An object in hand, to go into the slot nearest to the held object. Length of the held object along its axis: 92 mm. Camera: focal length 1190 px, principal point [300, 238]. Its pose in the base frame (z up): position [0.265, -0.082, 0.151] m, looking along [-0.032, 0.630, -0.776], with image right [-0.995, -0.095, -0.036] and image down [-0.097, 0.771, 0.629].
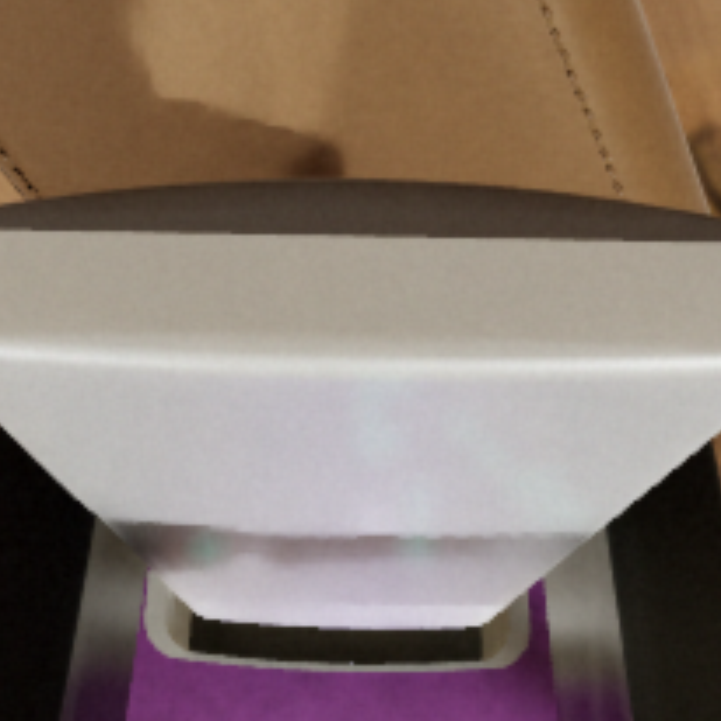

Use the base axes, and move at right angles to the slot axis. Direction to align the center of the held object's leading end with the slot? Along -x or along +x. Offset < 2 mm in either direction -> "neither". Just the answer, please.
neither
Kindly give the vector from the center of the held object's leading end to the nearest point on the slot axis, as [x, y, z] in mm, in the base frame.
[0.4, 0.2, 0.3]
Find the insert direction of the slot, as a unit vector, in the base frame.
[-0.09, 0.90, -0.42]
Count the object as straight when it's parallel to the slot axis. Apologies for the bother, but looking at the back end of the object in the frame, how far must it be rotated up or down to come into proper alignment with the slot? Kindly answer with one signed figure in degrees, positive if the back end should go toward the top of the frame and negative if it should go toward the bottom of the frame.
+3°
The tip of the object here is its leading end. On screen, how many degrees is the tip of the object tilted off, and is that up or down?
3°, up
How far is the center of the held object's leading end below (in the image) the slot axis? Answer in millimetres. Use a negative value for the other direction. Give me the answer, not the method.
-0.4
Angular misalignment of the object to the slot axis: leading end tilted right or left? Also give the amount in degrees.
0°
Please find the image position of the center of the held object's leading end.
[341, 590]
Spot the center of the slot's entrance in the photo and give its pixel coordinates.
[336, 603]
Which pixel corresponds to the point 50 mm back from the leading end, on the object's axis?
[344, 499]
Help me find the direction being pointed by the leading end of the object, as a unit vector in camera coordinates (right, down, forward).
[0.03, 0.39, 0.92]
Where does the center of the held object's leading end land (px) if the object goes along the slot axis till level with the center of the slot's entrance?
[340, 599]
